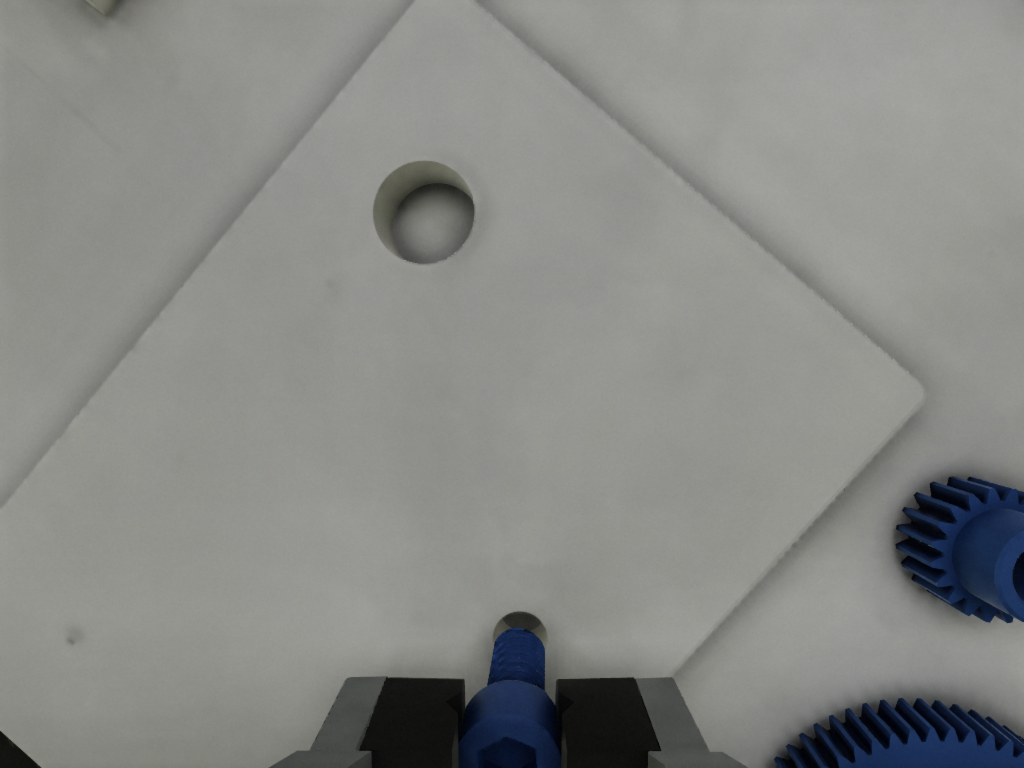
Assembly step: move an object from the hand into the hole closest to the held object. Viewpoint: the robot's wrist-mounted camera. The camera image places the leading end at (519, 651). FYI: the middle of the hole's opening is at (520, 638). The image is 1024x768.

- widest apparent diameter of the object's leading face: 53 px
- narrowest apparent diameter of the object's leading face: 50 px
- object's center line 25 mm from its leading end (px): (509, 751)
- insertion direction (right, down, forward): [0.05, -0.04, 1.00]
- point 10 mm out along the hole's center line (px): (517, 666)
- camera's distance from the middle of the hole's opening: 11.7 cm
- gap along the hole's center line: 6.8 mm
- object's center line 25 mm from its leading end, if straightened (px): (510, 746)
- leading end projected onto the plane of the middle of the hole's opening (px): (521, 633)

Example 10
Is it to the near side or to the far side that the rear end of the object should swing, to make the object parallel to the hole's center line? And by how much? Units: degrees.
near side, 1.4°

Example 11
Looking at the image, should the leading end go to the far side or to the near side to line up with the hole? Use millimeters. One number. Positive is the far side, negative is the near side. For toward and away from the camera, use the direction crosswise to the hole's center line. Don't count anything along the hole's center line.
0.9

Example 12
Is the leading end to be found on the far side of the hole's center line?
no
